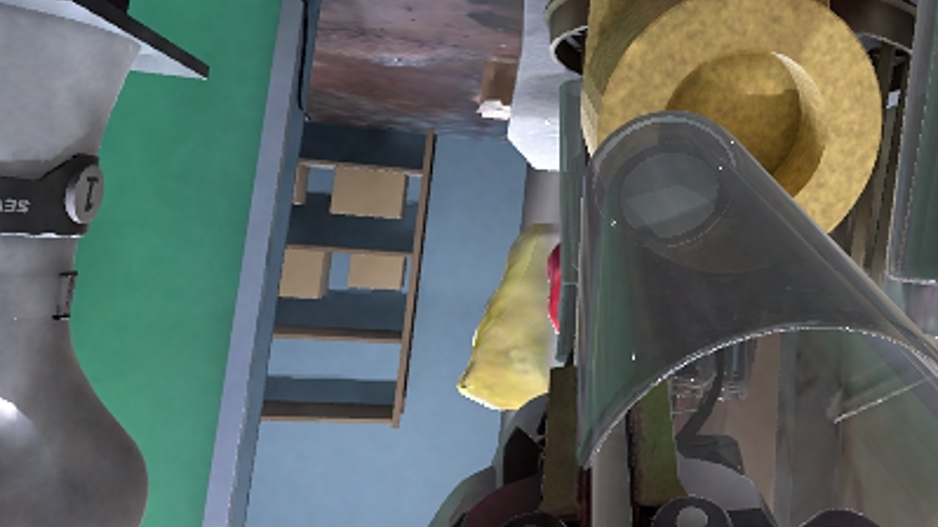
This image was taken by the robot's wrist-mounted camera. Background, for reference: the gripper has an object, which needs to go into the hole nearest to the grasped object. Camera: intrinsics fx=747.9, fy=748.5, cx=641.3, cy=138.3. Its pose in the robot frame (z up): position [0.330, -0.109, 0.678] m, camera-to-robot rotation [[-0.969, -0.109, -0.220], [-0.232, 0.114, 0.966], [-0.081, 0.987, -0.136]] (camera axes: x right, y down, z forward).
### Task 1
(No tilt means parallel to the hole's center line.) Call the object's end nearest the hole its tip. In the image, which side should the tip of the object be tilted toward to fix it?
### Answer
Left
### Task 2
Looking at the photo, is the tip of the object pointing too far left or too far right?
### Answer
It's pointing too far right.
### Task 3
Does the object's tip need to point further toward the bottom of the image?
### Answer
Yes
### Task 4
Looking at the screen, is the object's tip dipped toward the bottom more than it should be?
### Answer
No
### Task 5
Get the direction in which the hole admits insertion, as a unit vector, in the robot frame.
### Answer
[0.00, 0.93, -0.37]
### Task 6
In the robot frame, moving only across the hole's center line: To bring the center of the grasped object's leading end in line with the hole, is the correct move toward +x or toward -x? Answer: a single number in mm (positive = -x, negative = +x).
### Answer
25.1
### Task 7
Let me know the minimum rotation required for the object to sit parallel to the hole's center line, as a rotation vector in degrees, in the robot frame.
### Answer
[8, -1, -1]
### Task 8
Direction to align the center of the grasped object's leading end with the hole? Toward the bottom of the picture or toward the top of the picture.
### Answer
up
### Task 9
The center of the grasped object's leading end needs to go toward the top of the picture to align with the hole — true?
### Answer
yes
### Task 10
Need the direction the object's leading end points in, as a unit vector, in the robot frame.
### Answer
[-0.02, 0.87, -0.50]
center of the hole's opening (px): (744, 136)
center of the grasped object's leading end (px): (665, 186)
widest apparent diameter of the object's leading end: 166 px
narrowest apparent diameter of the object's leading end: 146 px
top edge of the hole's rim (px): (748, 48)
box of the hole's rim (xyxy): [658, 48, 827, 219]
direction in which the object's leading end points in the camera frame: [-0.14, -0.39, 0.91]
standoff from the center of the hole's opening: 5.6 mm
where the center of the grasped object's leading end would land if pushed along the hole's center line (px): (662, 181)
